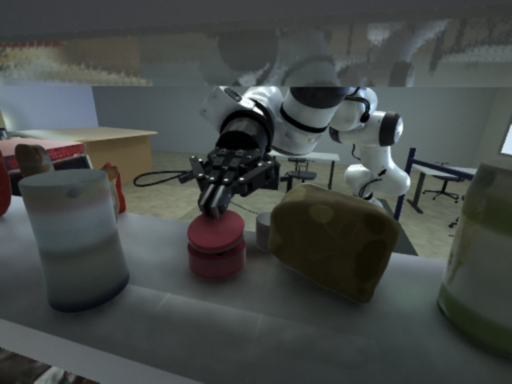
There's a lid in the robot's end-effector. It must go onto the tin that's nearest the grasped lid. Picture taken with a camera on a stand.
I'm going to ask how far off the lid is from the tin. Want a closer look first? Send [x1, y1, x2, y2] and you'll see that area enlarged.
[160, 160, 280, 280]
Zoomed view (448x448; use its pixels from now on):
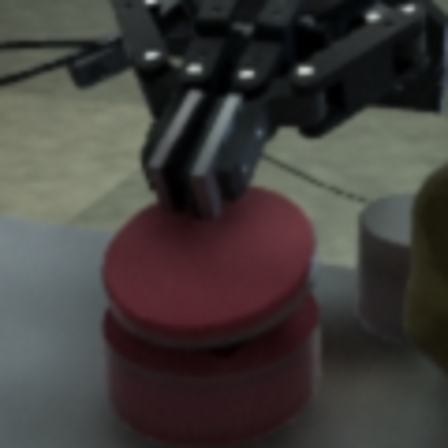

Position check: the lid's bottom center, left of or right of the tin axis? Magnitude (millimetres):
1 mm right

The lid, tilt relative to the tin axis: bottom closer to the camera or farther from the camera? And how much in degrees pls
14 degrees farther

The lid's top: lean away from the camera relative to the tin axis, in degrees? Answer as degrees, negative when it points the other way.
-14

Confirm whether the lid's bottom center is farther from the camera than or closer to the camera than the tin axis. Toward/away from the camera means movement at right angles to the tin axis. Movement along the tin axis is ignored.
farther

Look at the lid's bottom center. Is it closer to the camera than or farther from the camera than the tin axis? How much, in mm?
6 mm farther

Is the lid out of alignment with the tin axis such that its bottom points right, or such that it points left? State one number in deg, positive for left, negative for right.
-7

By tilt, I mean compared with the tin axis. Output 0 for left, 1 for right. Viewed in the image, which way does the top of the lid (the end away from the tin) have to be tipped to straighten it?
1

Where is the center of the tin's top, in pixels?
(212, 312)

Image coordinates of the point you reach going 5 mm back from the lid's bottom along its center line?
(211, 255)

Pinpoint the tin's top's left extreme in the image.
(101, 319)

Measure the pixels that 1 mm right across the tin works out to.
3.3

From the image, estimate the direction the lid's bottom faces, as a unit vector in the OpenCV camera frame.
[0.05, 0.83, 0.55]

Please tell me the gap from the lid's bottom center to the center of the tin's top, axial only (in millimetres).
12

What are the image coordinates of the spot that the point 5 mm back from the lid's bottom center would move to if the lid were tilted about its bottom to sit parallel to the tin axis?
(213, 253)

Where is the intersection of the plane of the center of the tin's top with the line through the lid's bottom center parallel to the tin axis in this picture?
(214, 301)
